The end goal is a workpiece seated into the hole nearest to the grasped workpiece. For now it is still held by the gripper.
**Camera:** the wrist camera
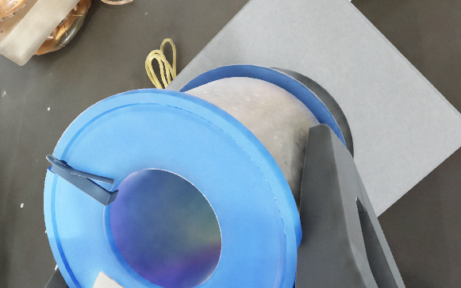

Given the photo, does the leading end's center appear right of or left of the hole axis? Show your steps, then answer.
Leading end at (248, 166), hole at (267, 151)
Gap along the axis ≈ 38.2 mm
Pushed straight in, it lands at (277, 144)
Its miss has a component of 9.4 px right
Scale that way ≈ 3.41 px/mm
Offset = 9.4 / 3.41 = 2.8 mm
So: Right
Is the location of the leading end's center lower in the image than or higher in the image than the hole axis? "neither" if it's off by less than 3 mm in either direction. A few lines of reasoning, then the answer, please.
Leading end at (248, 166), hole at (267, 151)
Gap along the axis ≈ 38.2 mm
Pushed straight in, it lands at (277, 144)
Its miss has a component of 7.7 px up in the image
Scale that way ≈ 3.42 px/mm
Offset = 7.7 / 3.42 = 2.3 mm
So: neither
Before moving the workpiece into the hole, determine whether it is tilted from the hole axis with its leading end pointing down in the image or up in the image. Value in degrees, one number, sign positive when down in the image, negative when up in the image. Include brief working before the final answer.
Leading end at (248, 166)
30 mm back along its center line: (189, 210)
If it were straight, that would be at (212, 192)
The difference has a component of 20.0 px down in the image
At about 5.33 px/mm, that's 20.0 / 5.33 = 3.8 mm
Its back end leans asin(3.8 / 30) = 7° that way, so its leading end points up in the image
So: -7
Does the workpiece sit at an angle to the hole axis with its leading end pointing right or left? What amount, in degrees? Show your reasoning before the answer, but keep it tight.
Leading end at (248, 166)
30 mm back along its center line: (189, 210)
If it were straight, that would be at (212, 192)
The difference has a component of 23.9 px left
At about 5.21 px/mm, that's 23.9 / 5.21 = 4.6 mm
Its back end leans asin(4.6 / 30) = 9° that way, so its leading end points right
So: Right, 9°
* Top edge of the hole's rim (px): (268, 67)
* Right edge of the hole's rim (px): (353, 155)
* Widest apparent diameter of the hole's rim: 169 px
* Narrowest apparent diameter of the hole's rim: 164 px
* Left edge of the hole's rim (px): (187, 148)
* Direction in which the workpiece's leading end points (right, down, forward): [0.39, -0.22, 0.89]
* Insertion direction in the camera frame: [0.25, -0.10, 0.96]
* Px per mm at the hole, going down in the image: 3.4
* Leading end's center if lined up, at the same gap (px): (236, 175)
